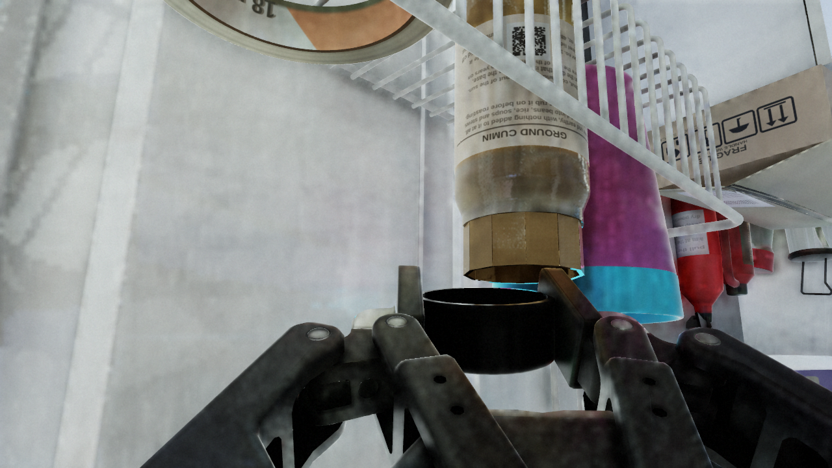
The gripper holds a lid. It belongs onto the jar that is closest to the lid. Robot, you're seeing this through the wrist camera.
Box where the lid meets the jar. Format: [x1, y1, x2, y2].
[300, 88, 680, 468]
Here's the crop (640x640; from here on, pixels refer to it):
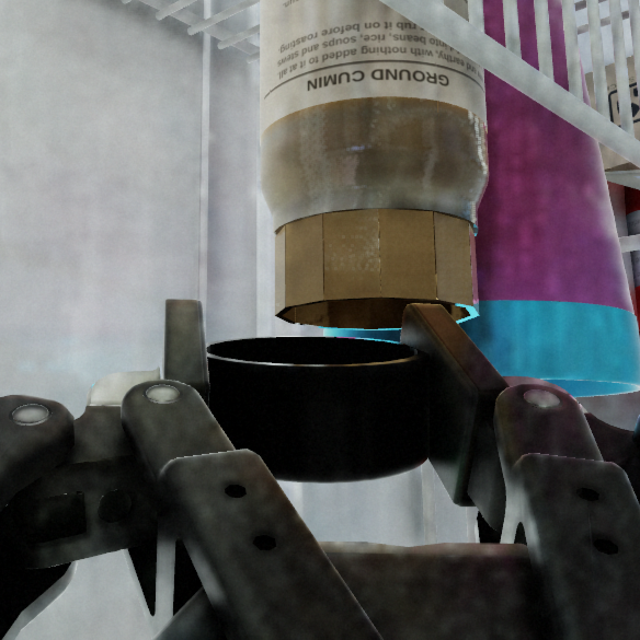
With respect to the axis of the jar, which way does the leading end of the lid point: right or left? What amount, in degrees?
Right, 1 degree
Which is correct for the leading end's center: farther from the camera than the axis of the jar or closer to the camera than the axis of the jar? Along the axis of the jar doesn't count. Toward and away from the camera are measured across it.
Closer
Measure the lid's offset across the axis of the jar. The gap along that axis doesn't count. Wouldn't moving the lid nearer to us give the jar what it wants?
No
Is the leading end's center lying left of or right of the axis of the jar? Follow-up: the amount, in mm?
Left, 12.5 mm
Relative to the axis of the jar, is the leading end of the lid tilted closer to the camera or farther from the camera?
Closer
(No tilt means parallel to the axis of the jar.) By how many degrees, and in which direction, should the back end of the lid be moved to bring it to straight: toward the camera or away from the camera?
14°, toward the camera
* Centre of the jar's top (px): (376, 316)
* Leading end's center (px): (309, 348)
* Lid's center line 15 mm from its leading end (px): (310, 428)
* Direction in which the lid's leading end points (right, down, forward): [-0.01, -1.00, -0.01]
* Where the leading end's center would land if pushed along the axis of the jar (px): (309, 314)
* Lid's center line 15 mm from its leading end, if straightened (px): (310, 430)
